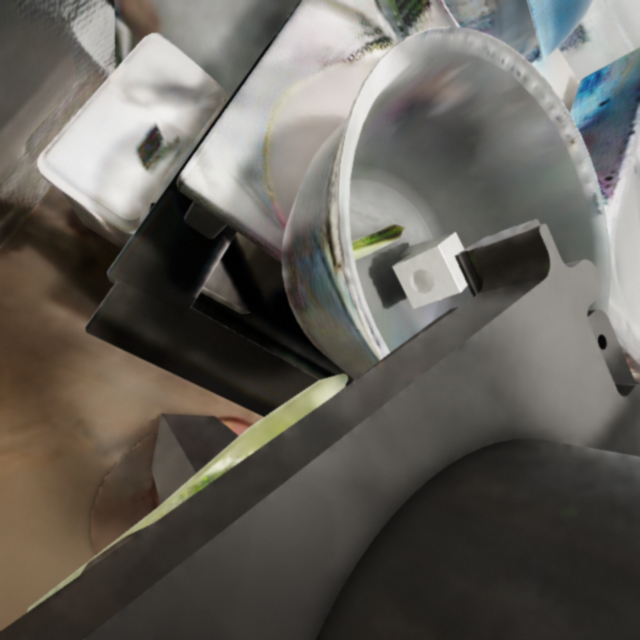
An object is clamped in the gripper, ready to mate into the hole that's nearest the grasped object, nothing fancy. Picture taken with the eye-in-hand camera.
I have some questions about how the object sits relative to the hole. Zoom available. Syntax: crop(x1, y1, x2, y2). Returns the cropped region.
crop(210, 260, 490, 540)
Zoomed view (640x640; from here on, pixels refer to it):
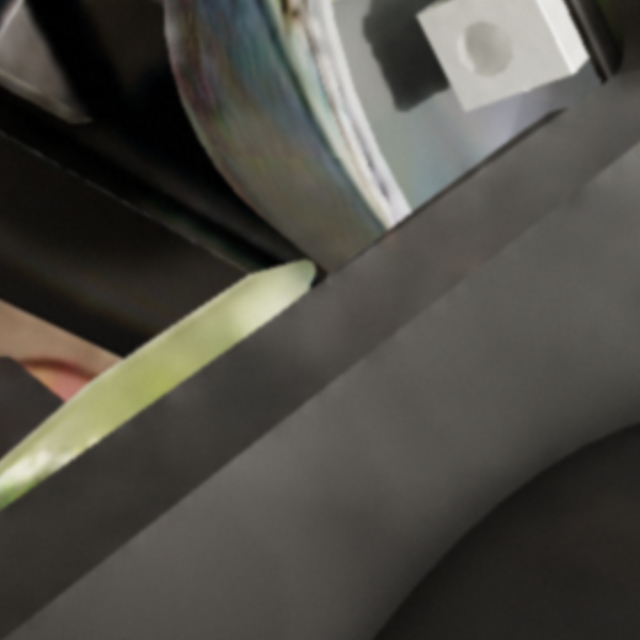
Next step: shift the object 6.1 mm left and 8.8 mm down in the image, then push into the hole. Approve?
No. That move goes the wrong way. Swing the object's back end 4° right, pivoting on its leading end. Shift the object 6.1 mm left and 8.8 mm up in the image. Then guide it straight in.
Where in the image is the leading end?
(308, 267)
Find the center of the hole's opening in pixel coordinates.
(484, 49)
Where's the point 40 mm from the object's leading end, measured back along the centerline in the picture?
(185, 375)
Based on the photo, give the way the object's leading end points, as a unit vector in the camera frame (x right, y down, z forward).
[0.62, -0.40, 0.68]
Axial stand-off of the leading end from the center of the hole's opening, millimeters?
117.8 mm
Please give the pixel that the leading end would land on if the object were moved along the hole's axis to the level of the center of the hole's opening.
(499, 79)
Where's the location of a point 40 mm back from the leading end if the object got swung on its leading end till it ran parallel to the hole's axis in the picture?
(196, 377)
